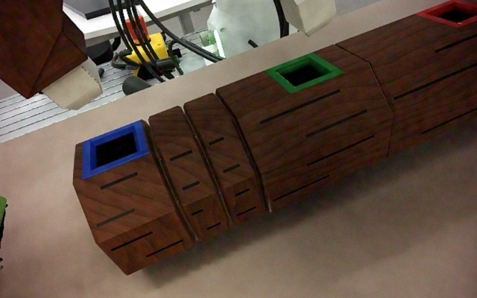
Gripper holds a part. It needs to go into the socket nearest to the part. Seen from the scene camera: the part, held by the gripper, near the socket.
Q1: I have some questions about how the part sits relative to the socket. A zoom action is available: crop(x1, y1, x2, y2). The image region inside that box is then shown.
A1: crop(260, 0, 400, 140)
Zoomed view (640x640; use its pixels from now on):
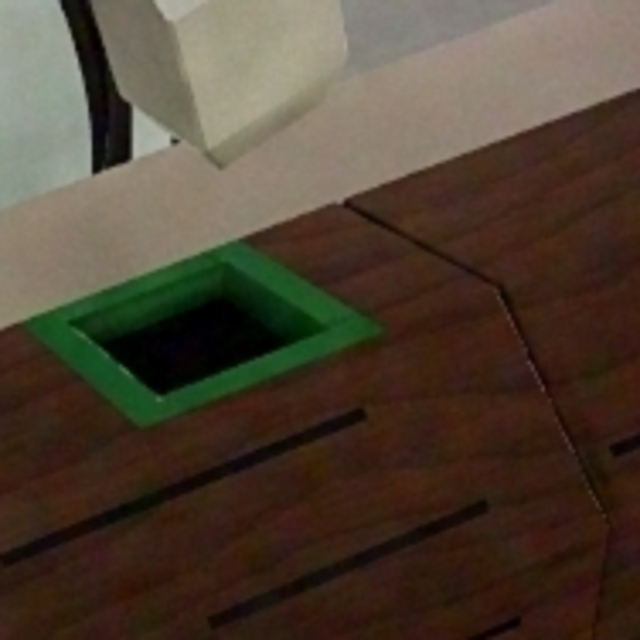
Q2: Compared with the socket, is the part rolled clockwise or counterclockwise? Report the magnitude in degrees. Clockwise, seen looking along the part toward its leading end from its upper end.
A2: 1 degree counterclockwise
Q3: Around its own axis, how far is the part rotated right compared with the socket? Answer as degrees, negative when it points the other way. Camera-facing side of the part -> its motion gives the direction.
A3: +1
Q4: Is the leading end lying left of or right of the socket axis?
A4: right
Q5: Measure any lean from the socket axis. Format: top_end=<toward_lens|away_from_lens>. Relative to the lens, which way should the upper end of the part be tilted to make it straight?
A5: top_end=away_from_lens
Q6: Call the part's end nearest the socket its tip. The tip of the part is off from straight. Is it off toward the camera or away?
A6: away
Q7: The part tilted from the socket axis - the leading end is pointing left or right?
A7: right
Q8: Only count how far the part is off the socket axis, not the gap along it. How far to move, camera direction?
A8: 1.7 mm toward the camera.
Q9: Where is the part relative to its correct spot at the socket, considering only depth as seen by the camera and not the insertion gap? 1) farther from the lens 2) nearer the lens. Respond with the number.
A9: 1
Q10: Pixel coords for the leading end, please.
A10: (239, 116)
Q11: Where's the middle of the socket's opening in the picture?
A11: (192, 325)
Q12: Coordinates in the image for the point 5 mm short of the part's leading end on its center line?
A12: (224, 56)
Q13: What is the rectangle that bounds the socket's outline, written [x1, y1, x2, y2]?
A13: [74, 265, 320, 393]
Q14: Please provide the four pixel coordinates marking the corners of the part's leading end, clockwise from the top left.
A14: (146, 130), (258, 56), (338, 102), (219, 181)
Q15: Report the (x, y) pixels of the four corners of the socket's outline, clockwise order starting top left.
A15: (74, 322), (223, 265), (320, 329), (158, 393)
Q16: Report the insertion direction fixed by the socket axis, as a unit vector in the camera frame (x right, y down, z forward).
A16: [0.19, 0.73, 0.65]
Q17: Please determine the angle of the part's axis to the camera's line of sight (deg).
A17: 56
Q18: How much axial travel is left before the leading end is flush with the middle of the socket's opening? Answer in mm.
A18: 15.6 mm
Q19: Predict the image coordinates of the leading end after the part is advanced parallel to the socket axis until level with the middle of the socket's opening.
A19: (247, 309)
